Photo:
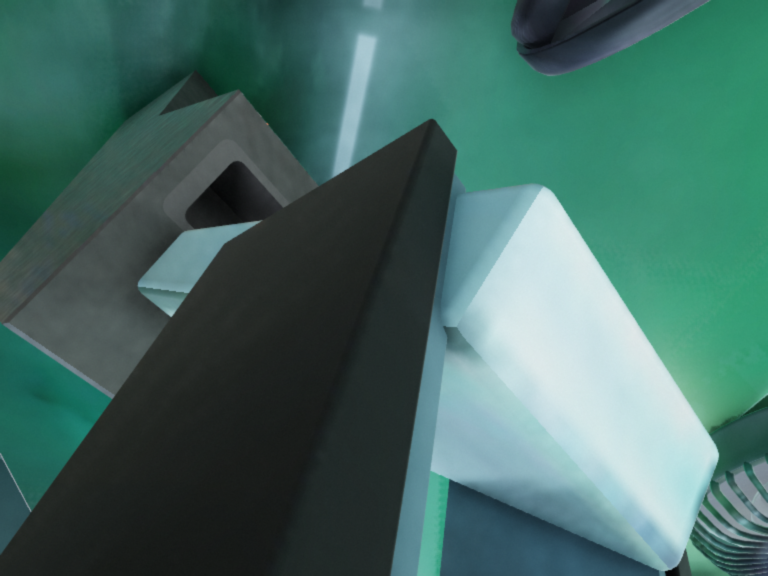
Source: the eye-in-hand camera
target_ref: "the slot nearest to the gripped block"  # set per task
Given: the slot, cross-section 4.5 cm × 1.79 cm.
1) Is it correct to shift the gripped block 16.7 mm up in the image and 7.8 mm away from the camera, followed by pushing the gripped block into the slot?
No. Swing the gripped block's back end 5° down in the image and 3° away from the camera, pivoting on its leading end. Then make that move, and slide it straight in.

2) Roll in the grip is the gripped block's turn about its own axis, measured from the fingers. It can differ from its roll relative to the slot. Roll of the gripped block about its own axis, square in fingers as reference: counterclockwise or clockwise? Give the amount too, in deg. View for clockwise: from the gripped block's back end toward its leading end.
0°
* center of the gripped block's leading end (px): (236, 322)
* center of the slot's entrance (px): (278, 257)
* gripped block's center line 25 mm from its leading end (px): (291, 334)
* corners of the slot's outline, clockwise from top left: (237, 156), (356, 290), (314, 344), (180, 215)
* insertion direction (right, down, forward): [-0.61, -0.13, 0.78]
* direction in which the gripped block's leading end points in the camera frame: [-0.59, -0.04, 0.80]
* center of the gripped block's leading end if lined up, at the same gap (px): (290, 259)
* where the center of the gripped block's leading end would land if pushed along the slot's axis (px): (226, 318)
